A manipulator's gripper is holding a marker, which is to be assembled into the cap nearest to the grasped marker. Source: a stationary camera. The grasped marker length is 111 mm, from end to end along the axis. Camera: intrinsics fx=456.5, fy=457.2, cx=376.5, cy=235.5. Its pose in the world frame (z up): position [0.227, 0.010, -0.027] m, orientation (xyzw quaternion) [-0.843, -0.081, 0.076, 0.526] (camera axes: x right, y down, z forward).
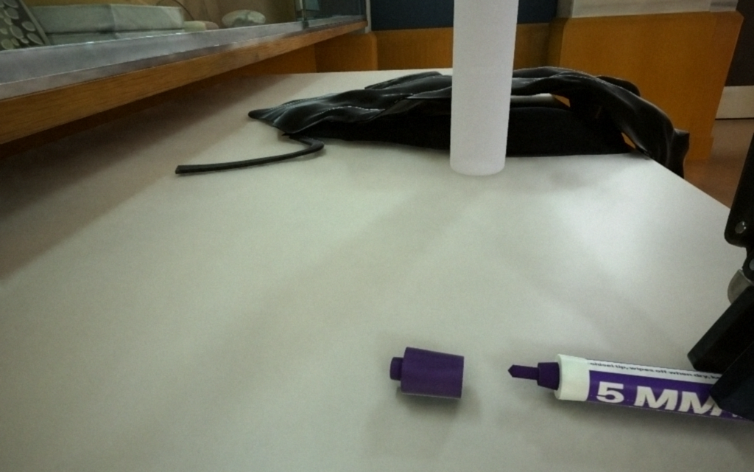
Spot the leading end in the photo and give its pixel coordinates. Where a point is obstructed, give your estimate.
(507, 370)
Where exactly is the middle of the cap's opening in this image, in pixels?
(463, 377)
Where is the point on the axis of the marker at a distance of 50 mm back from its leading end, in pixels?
(642, 386)
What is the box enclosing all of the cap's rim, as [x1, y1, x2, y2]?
[461, 363, 464, 391]
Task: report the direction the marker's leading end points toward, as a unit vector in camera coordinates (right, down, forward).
[-0.98, -0.07, 0.19]
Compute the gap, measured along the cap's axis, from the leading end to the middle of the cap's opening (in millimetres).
17.3 mm
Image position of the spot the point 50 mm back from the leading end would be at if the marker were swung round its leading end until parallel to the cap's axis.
(642, 387)
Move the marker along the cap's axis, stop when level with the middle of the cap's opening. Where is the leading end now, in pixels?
(463, 364)
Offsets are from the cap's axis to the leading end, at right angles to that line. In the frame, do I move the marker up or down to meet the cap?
down
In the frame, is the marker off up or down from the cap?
up
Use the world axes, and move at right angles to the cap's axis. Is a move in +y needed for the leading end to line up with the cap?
No
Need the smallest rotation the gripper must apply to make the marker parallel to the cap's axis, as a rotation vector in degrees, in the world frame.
[0, 0, -1]
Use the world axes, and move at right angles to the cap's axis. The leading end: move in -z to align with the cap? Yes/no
Yes
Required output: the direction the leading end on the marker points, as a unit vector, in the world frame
[-1.00, -0.02, 0.02]
